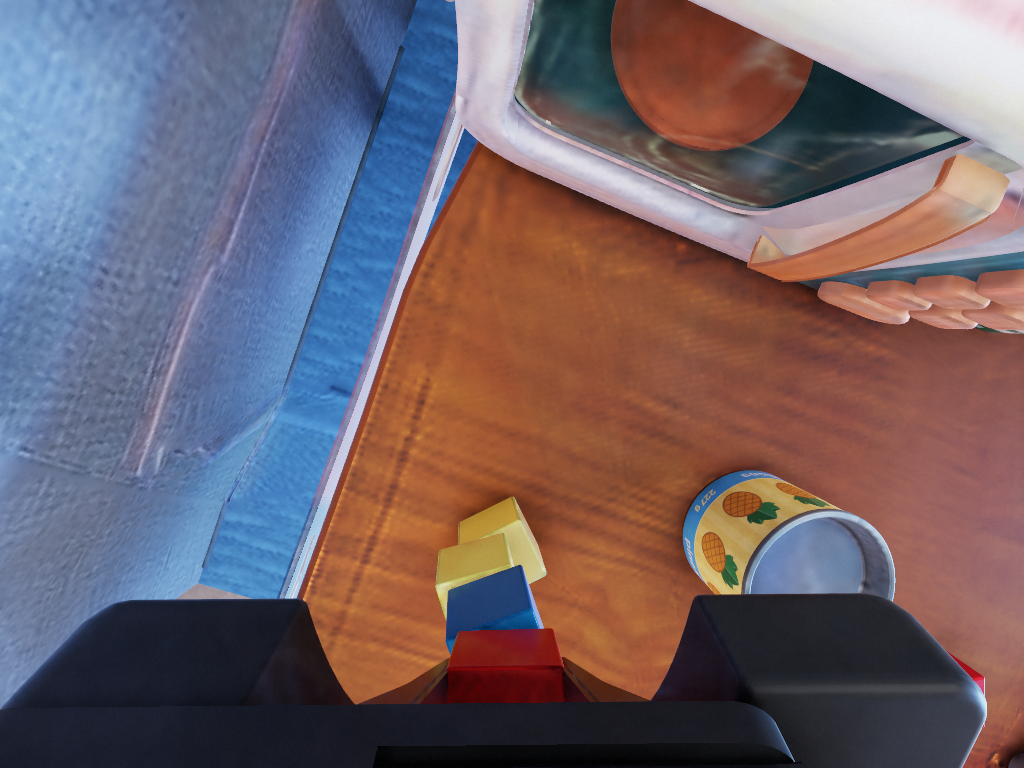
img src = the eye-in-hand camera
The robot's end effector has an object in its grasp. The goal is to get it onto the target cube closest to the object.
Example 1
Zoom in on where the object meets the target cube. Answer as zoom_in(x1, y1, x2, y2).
zoom_in(420, 578, 610, 768)
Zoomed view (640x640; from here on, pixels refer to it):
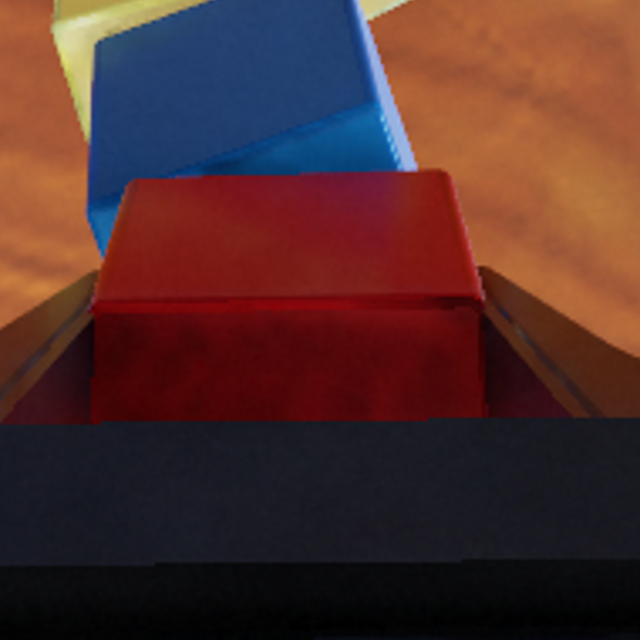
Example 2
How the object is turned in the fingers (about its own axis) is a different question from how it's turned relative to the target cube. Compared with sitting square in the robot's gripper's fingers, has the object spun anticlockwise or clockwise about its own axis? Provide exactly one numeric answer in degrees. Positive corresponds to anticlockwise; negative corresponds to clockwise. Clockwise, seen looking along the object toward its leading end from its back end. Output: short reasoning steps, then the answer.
Across its leading end, its midline runs from (122, 348) to (458, 342)
Square in the fingers, that would run from (122, 346) to (458, 343)
So it's rolled about 0°
Final answer: 0
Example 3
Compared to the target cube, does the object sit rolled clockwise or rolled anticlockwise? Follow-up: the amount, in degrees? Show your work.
Across its leading end, its midline runs from (122, 348) to (458, 342)
Matched to the target cube, that would run from (131, 405) to (448, 285)
So it's rolled about 18° clockwise
Final answer: clockwise, 18 deg
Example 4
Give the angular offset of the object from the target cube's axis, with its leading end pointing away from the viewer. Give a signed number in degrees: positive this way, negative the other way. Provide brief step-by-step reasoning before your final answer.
If it were straight, the object would be seen about 38° from end-on
It's seen about 22° from end-on
Its back end leans 38 - 22 = 16° toward the viewer, so its leading end points away from the viewer
Final answer: 16
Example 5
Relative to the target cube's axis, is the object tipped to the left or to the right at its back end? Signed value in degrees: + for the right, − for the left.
-3
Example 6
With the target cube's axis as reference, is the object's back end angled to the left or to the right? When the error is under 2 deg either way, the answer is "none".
left
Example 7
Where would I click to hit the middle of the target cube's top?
(280, 290)
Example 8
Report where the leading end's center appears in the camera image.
(290, 345)
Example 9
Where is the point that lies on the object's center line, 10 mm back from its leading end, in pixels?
(290, 397)
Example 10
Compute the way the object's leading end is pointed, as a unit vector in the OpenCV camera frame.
[-0.01, 0.14, 0.99]
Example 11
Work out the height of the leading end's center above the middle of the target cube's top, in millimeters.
7.0 mm
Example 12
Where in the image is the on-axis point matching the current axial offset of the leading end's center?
(286, 343)
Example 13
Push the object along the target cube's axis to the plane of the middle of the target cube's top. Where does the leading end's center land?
(283, 292)
